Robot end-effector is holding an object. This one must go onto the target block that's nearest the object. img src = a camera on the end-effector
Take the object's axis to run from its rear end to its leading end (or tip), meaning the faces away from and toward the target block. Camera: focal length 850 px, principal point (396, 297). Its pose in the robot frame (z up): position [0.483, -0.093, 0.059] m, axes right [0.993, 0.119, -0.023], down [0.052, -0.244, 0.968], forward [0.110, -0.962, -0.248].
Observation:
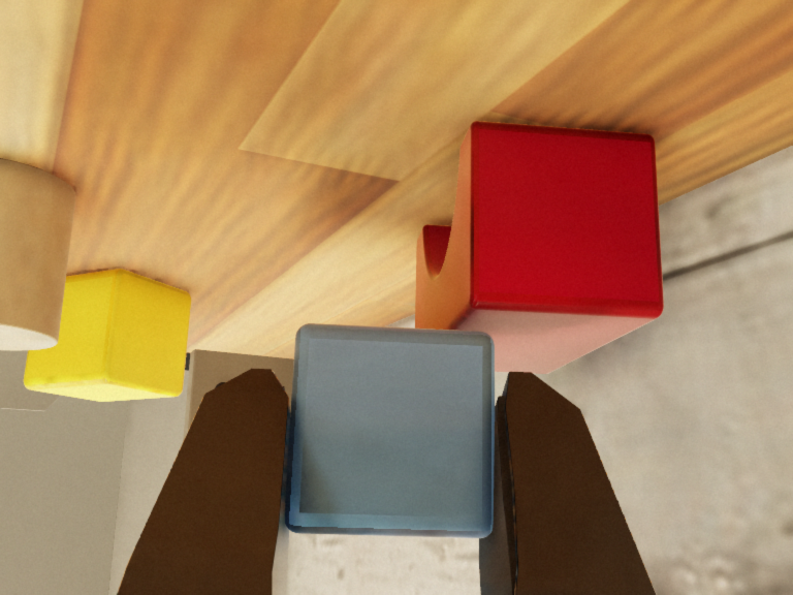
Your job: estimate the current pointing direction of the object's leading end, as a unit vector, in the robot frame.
[0.01, -0.01, -1.00]
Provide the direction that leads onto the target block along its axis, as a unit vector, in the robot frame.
[0.00, 0.00, -1.00]
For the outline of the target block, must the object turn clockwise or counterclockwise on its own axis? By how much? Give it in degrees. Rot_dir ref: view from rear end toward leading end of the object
Clockwise, 3 degrees
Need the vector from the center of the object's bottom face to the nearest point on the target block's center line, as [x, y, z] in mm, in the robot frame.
[24.1, -1.3, 0.0]
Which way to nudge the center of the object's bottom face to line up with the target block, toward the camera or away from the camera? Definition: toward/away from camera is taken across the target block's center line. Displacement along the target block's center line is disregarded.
Away
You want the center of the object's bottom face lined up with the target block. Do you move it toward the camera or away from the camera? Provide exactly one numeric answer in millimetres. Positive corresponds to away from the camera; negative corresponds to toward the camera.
6
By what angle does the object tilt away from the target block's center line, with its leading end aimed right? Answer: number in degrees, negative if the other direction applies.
0
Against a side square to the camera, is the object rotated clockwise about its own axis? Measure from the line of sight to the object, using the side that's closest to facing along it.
Yes
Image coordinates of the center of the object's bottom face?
(384, 362)
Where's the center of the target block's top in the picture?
(517, 348)
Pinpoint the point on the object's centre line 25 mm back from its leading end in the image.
(379, 511)
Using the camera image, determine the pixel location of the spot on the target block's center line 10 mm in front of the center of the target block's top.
(518, 404)
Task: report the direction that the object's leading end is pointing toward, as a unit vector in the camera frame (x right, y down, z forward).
[0.03, -0.97, 0.26]
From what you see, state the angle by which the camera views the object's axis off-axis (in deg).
80 degrees
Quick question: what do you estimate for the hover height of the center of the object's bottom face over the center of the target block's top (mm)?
4 mm
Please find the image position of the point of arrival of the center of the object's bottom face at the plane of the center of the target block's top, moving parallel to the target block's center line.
(384, 340)
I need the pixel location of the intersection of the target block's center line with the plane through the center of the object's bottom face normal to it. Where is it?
(518, 369)
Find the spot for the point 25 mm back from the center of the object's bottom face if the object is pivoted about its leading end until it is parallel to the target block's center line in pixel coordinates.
(380, 511)
